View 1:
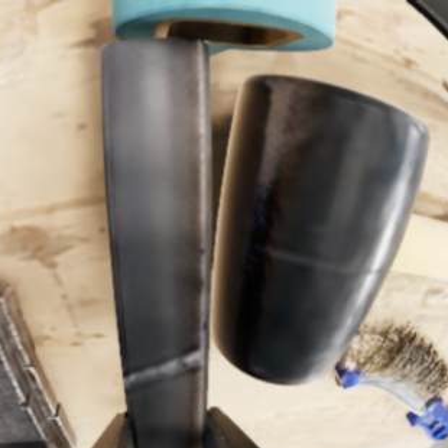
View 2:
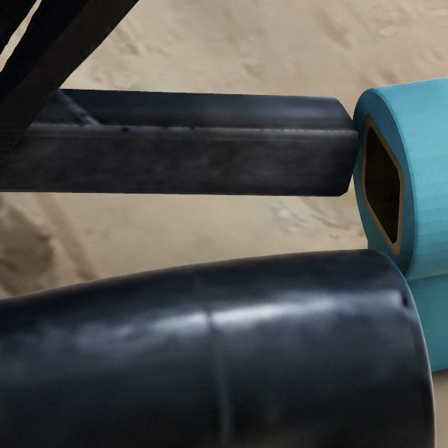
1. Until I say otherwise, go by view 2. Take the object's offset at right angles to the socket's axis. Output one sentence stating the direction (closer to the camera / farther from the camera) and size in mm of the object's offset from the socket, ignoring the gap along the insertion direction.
The object is 10.0 mm farther from the camera.
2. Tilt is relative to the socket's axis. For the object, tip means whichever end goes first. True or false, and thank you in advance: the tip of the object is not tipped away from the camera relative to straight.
False
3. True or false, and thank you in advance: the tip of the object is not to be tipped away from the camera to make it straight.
True
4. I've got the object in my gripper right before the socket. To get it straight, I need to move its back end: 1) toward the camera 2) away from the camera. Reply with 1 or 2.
2
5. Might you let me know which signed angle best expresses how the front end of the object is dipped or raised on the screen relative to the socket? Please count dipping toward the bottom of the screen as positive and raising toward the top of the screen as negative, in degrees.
+9°
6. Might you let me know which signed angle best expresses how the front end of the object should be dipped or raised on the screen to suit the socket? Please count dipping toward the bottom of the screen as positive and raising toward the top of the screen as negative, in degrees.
-9°
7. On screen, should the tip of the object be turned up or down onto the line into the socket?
up
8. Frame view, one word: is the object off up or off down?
up
